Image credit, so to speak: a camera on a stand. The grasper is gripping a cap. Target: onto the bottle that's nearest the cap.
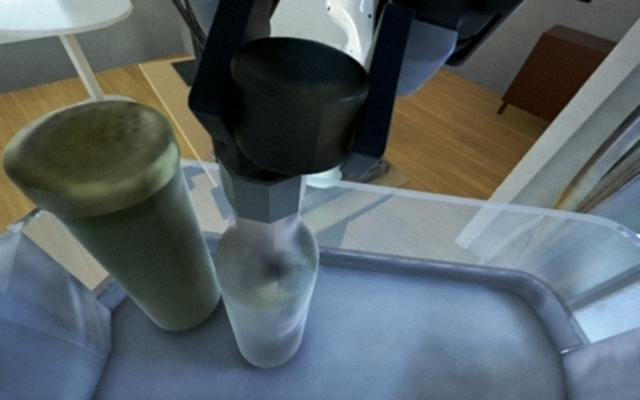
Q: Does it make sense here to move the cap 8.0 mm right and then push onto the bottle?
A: No. That move goes the wrong way. Tilt the cap's top 3.3° left, pivoting on its lower end. Move the cap 8.0 mm left. Then guide it straight on.

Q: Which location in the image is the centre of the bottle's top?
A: [265, 153]

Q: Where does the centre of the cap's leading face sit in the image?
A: [294, 137]

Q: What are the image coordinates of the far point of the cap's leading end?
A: [293, 105]

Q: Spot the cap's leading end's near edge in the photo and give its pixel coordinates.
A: [296, 177]

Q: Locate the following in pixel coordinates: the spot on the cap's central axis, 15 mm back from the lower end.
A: [302, 84]

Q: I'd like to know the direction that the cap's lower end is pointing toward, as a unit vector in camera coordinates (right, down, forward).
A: [-0.18, 0.65, 0.74]

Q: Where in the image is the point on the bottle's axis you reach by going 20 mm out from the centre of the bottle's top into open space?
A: [263, 86]

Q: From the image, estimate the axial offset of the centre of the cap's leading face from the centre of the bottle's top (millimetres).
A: 6.5

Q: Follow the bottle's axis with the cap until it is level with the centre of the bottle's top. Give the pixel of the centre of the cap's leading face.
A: [293, 155]

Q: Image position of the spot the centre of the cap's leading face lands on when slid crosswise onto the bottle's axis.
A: [264, 134]
